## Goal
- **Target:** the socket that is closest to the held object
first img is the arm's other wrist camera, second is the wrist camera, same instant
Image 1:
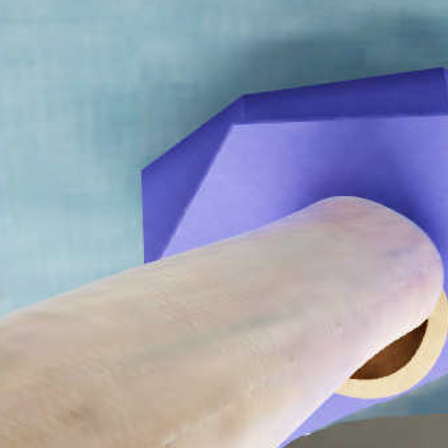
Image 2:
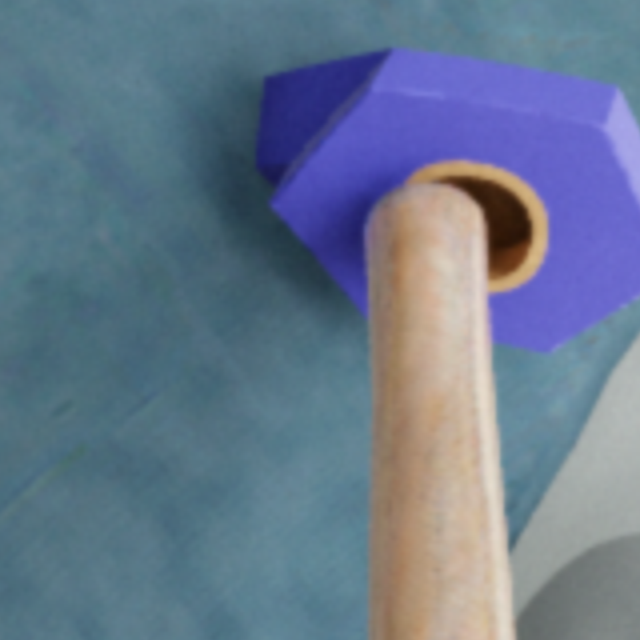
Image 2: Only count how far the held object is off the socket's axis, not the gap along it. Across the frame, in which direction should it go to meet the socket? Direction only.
right
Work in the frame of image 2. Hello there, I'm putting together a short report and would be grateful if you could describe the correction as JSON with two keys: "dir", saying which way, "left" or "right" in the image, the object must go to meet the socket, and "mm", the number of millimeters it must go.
{"dir": "right", "mm": 7.7}
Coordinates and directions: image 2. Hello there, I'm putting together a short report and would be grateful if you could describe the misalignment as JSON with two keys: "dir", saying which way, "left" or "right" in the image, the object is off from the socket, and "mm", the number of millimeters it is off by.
{"dir": "left", "mm": 7.7}
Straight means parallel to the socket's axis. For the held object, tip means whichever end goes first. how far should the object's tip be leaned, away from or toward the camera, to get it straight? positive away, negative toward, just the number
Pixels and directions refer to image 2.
-3°
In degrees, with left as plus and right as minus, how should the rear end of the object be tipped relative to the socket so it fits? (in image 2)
+14°
